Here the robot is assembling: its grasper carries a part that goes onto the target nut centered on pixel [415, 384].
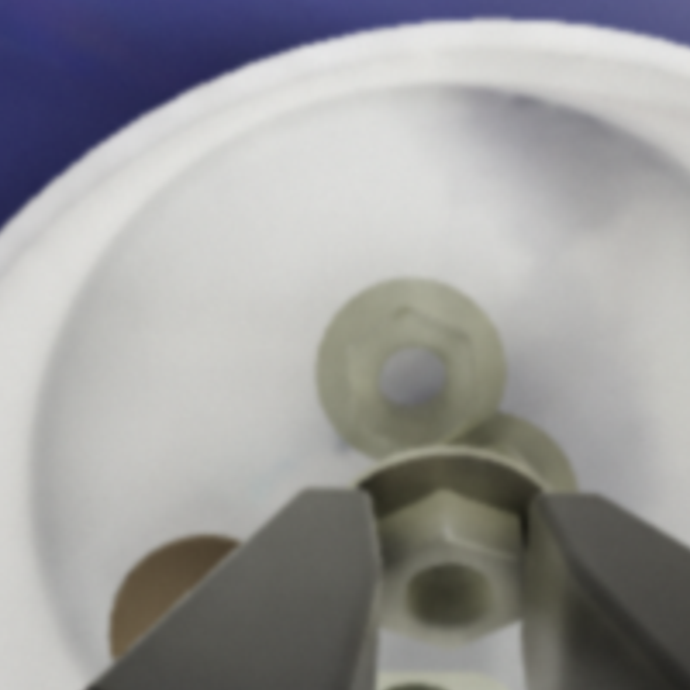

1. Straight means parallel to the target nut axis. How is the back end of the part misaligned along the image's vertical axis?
Tilted down
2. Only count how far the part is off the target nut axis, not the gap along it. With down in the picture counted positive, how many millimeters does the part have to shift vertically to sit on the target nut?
-5.2 mm
